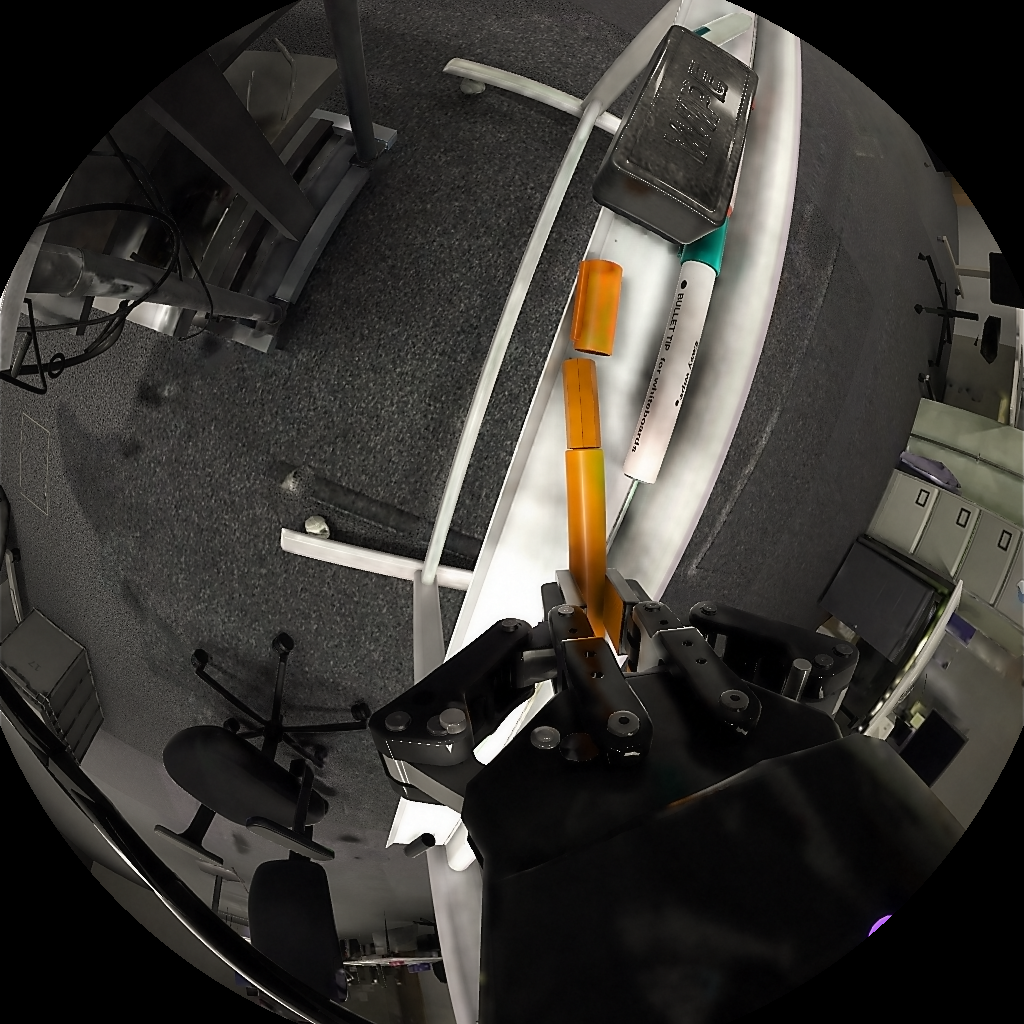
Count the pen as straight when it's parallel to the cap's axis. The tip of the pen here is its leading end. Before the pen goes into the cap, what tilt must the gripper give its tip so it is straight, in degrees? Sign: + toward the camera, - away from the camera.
+12°

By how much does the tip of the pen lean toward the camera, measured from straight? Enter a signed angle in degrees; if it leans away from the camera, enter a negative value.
-12°

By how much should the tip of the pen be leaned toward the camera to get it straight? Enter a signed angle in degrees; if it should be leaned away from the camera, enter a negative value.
12°

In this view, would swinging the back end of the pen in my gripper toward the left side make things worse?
No

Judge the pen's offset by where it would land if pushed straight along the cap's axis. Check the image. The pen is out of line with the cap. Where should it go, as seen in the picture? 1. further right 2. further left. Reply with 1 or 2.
1

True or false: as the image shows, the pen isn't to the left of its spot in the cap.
False
